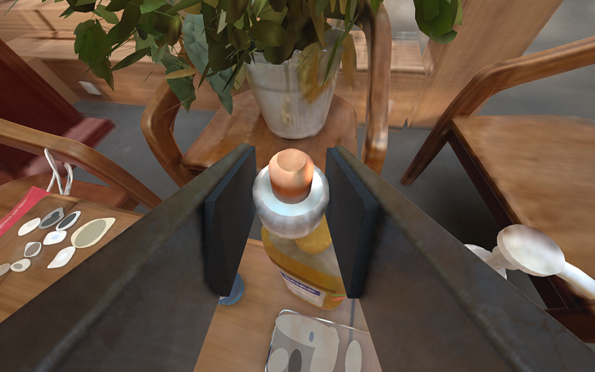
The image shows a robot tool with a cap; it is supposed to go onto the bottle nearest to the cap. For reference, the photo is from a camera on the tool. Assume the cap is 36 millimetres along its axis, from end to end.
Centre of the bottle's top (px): x=313, y=225
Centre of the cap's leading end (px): x=291, y=206
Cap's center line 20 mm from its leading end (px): x=291, y=185
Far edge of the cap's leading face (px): x=290, y=178
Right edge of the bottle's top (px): x=334, y=223
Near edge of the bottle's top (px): x=315, y=246
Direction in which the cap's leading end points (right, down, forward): [-0.03, 0.50, 0.86]
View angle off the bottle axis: 23.8°
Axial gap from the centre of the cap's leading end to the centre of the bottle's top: 28.7 mm
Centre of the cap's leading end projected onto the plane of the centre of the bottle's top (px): x=295, y=230
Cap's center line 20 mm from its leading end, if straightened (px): x=286, y=181
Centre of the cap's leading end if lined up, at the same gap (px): x=313, y=200

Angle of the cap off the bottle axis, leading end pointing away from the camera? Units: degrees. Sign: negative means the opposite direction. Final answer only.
4.7

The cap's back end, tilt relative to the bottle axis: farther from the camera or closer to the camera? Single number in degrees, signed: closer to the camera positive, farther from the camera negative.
4.7

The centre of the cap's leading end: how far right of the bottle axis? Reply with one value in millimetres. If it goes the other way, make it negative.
-10.6

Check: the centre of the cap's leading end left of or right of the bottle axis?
Left

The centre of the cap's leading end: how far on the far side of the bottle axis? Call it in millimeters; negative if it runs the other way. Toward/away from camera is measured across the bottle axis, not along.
-2.3

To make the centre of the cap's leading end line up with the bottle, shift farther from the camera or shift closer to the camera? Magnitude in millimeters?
2.3 mm farther

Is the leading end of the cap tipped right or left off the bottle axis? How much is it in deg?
4.8° left

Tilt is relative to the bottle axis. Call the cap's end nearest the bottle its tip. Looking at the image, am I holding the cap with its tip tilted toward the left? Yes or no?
Yes
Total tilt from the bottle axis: 6.7°
